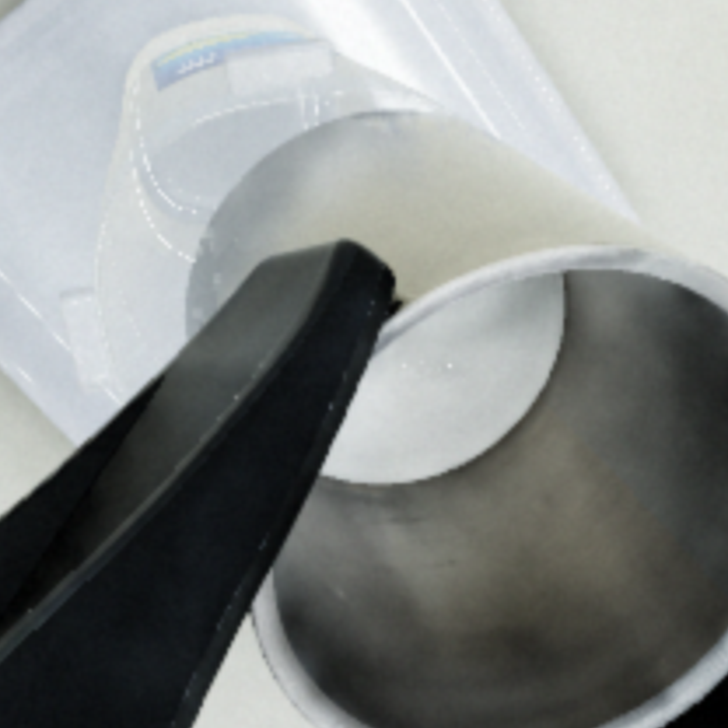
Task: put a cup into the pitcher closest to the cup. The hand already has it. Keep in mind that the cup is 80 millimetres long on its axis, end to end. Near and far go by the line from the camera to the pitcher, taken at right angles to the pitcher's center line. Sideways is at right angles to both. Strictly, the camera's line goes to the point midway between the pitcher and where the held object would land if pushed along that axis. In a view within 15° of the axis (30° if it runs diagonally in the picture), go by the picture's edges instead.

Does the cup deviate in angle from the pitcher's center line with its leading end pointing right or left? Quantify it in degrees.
Left, 1°
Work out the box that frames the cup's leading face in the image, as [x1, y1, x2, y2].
[184, 108, 573, 487]
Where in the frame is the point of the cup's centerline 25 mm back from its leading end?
[426, 363]
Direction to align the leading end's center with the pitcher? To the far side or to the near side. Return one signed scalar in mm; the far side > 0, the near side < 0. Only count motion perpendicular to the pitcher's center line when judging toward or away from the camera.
-5.1
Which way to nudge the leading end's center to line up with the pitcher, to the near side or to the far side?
Near side
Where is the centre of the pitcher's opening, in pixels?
[326, 309]
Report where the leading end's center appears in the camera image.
[387, 308]
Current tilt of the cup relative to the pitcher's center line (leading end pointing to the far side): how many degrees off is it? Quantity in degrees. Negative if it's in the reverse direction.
0
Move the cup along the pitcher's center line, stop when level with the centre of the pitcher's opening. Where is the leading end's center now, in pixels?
[386, 306]
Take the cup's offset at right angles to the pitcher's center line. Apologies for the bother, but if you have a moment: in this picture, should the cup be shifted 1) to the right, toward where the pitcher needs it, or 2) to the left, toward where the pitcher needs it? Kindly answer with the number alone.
2
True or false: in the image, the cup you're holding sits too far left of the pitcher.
False
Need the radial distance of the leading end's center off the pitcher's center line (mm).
10.5 mm
